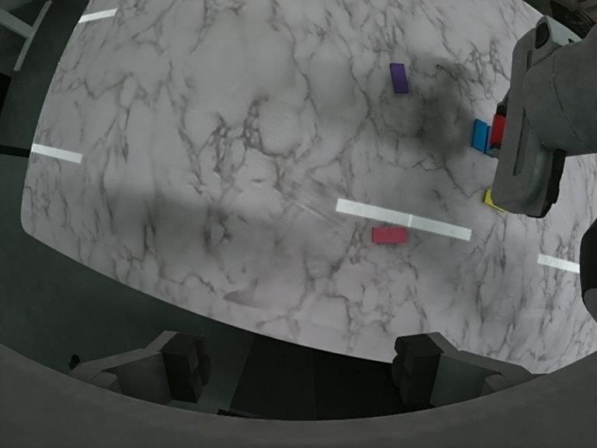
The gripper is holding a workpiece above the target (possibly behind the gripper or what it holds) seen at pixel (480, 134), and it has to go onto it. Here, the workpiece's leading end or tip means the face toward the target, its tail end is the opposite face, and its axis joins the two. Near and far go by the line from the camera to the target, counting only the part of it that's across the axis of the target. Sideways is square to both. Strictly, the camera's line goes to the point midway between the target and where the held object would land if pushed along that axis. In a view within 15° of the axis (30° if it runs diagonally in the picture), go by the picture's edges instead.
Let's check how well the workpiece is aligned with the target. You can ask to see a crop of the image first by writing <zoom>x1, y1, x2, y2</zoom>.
<zoom>420, 90, 520, 190</zoom>
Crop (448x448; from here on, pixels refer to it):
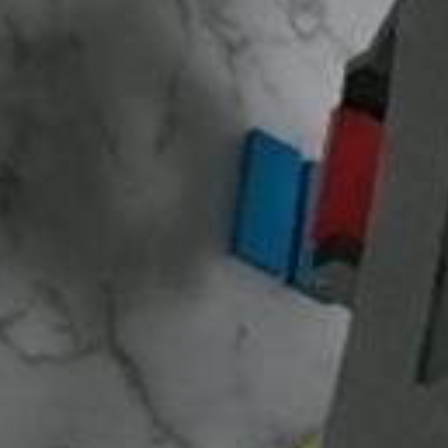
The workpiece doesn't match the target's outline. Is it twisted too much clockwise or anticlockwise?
clockwise
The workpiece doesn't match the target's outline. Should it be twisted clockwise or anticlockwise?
anticlockwise
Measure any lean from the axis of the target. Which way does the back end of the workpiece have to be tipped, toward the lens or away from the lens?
Away from the lens
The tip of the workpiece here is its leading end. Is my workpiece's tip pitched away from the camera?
Yes.
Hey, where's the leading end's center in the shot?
(345, 187)
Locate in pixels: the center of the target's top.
(272, 199)
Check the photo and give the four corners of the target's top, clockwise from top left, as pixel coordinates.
(255, 125), (304, 150), (287, 275), (237, 252)
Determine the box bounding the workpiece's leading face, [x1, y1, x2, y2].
[302, 108, 386, 269]
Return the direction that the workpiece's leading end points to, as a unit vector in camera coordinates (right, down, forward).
[0.28, -0.07, 0.96]
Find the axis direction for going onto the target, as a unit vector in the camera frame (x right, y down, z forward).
[0.02, -0.07, 1.00]
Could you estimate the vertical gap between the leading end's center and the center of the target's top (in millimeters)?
37.0
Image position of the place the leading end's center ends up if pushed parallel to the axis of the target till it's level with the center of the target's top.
(276, 212)
